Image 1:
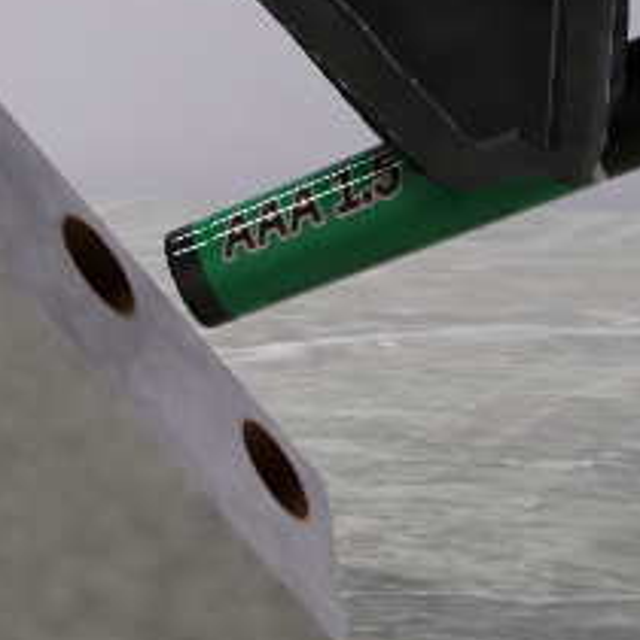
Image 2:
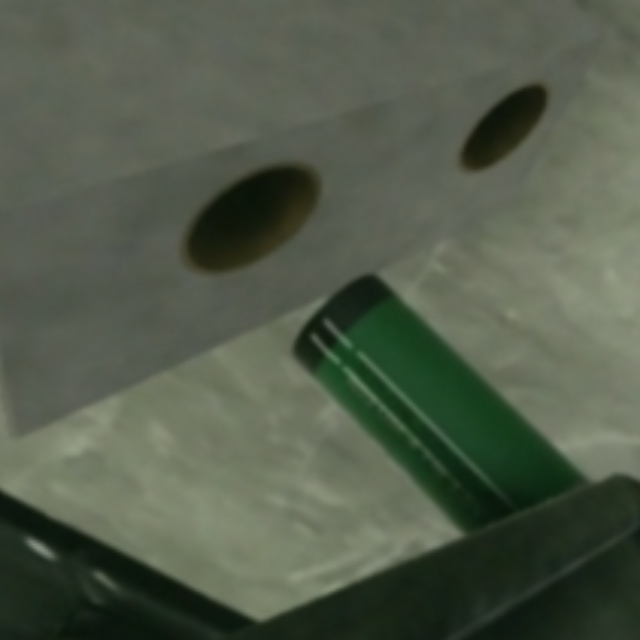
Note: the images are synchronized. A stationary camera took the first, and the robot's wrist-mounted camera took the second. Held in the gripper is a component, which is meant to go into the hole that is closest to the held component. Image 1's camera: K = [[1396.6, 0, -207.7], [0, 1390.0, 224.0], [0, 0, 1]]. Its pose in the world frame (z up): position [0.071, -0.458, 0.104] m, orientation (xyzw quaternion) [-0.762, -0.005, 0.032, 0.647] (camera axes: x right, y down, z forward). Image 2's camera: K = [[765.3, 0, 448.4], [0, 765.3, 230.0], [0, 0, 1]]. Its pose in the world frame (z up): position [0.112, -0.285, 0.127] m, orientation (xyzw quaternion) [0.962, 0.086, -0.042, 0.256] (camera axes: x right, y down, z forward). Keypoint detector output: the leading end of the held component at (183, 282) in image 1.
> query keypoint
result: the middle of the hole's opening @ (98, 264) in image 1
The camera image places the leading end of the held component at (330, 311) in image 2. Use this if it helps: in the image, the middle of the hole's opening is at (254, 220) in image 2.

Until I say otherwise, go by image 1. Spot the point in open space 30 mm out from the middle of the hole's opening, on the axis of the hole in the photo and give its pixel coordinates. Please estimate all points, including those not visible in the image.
(363, 96)
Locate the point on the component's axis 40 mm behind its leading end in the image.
(632, 106)
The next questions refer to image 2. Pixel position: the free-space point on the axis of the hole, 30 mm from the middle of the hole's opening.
(489, 534)
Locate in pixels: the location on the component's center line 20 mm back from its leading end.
(500, 481)
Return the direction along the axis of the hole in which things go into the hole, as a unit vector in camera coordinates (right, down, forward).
[-0.61, -0.71, 0.35]
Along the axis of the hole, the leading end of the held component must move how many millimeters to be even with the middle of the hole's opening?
7.5 mm
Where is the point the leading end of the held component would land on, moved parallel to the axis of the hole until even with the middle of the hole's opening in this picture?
(283, 249)
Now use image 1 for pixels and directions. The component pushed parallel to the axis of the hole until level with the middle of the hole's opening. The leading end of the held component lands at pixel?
(119, 321)
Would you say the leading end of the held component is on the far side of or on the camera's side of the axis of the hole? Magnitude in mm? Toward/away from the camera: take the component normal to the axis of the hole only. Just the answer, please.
camera's side, 4.2 mm
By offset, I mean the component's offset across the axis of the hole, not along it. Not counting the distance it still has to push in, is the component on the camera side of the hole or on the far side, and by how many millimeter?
On the camera side, 4.2 mm.
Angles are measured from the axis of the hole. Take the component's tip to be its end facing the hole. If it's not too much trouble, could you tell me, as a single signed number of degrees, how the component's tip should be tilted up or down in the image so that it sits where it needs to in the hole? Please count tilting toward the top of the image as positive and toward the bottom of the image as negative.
-10°
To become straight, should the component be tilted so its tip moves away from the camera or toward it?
It should be tilted so its tip moves away from the camera.
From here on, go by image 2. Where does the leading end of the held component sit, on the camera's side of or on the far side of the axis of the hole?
far side
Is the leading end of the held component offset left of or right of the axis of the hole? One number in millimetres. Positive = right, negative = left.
0.5
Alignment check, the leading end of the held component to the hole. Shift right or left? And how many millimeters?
left, 0.5 mm
